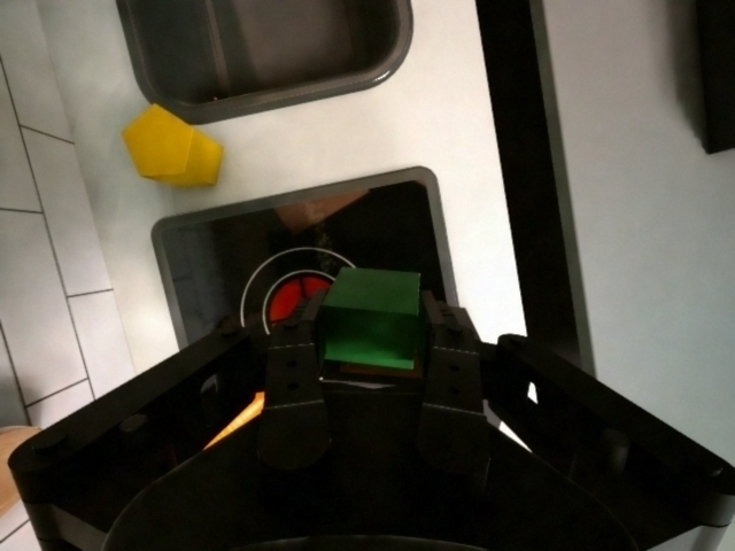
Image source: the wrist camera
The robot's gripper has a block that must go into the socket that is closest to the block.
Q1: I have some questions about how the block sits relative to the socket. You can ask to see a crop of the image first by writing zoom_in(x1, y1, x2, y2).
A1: zoom_in(180, 190, 470, 480)
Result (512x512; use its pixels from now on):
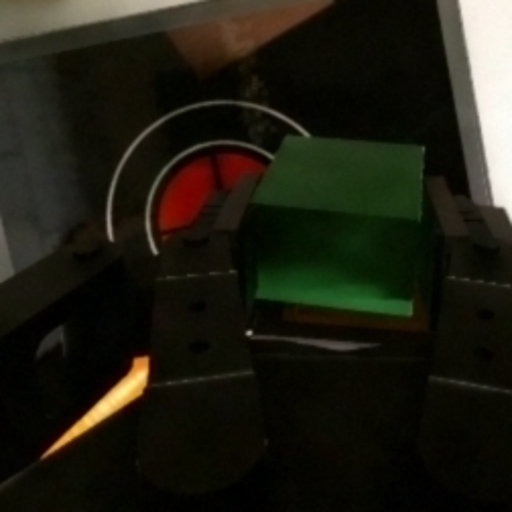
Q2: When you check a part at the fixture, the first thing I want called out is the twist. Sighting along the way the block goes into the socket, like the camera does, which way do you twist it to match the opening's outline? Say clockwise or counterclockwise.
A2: counterclockwise
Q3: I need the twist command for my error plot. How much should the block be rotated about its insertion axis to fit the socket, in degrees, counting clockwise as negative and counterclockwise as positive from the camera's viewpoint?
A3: 7.2°
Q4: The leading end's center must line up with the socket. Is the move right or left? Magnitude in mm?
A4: right, 9.1 mm
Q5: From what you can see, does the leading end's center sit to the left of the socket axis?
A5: yes
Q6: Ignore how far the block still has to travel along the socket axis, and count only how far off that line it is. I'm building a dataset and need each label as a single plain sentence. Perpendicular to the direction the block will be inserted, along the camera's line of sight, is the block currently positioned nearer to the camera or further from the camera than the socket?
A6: It is positioned nearer to the camera.
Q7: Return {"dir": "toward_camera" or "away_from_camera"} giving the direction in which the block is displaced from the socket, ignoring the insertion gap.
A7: {"dir": "toward_camera"}
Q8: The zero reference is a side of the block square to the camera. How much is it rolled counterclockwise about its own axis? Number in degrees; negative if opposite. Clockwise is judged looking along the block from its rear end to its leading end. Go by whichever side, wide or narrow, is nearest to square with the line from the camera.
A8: -6.9
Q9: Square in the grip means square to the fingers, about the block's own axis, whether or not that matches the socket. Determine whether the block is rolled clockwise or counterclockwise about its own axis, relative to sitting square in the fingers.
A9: clockwise
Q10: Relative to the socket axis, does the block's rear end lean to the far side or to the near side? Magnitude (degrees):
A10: near side, 2.1°
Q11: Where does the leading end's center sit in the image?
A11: [341, 260]
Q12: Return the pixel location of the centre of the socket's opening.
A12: [375, 271]
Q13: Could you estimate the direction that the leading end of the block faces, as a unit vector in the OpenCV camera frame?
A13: [-0.02, 0.91, 0.42]
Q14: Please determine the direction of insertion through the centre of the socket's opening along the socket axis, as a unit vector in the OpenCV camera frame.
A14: [-0.07, 0.92, 0.39]
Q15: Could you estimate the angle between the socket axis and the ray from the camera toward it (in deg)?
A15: 56.1°
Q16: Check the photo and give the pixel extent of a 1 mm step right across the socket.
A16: 3.7
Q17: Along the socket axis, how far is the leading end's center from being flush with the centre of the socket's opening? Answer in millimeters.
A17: 4.9 mm
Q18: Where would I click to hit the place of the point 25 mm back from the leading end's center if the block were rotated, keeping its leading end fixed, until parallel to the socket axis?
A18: [350, 173]
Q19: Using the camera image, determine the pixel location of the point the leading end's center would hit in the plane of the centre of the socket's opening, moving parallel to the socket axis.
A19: [340, 276]
